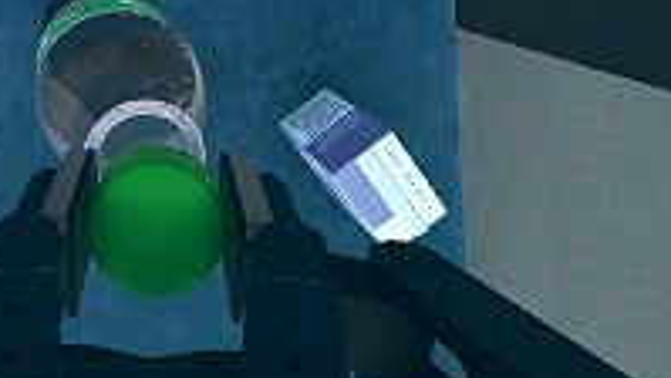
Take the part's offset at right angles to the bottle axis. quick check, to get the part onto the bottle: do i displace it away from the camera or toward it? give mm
toward the camera, 2.7 mm
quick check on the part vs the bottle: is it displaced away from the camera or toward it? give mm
away from the camera, 2.7 mm
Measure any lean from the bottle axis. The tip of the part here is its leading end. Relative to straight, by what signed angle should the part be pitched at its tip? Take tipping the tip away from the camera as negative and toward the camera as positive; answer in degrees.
+14°
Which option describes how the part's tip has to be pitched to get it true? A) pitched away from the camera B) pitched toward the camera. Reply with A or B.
B
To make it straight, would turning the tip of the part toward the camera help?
Yes
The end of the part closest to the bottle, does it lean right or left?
It leans right.
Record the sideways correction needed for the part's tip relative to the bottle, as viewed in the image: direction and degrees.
Left, 6°
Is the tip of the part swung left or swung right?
It's swung right.
